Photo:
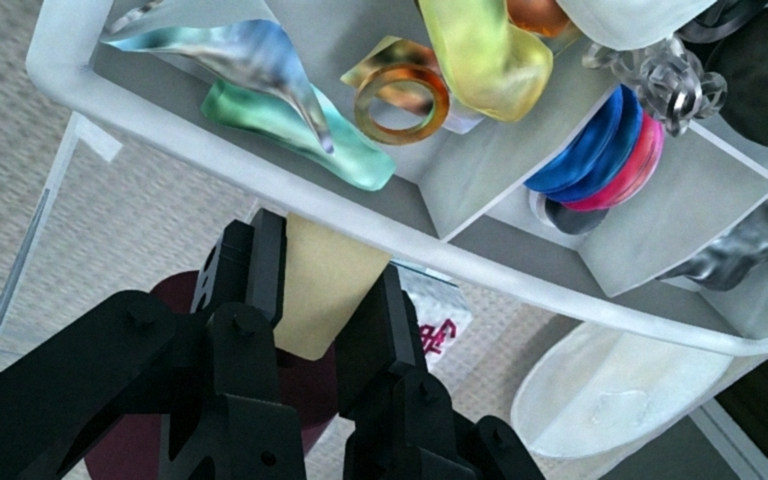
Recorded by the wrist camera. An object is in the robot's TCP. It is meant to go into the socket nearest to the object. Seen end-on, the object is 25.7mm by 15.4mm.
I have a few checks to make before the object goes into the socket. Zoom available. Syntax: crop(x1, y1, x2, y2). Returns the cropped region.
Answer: crop(90, 130, 440, 480)
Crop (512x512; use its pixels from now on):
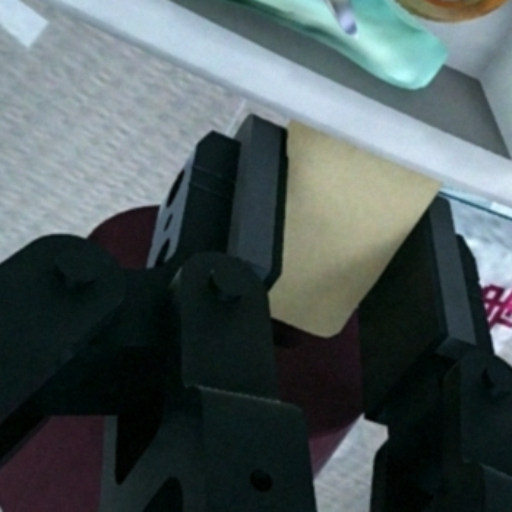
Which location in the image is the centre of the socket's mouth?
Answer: [238, 308]
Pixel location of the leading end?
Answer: [273, 295]
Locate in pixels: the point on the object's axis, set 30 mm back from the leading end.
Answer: [356, 168]
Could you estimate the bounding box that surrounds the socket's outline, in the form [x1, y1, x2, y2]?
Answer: [171, 264, 305, 352]
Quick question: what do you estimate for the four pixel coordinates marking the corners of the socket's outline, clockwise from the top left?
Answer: [171, 264], [292, 296], [305, 352], [175, 322]
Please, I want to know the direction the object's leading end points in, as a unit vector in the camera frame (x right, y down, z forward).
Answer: [-0.52, 0.76, 0.39]
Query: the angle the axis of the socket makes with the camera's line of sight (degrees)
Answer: 54°
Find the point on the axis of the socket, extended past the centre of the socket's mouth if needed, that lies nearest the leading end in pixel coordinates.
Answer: [269, 257]
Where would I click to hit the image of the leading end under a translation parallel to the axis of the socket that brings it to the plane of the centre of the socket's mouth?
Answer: [240, 347]
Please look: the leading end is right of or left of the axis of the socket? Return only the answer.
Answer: right
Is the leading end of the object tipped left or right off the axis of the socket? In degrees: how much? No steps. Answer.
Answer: left, 1°
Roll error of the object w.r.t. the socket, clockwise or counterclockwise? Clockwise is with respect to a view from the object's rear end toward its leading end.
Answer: clockwise
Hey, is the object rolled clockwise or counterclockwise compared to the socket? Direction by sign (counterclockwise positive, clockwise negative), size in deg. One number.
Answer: -9
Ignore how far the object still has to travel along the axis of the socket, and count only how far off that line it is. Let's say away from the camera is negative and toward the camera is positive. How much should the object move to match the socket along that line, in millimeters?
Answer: -9.9 mm
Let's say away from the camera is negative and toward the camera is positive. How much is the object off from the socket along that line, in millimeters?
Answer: +9.9 mm
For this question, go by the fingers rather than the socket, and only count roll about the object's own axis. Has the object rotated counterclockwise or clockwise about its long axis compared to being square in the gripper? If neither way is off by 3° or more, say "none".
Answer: none
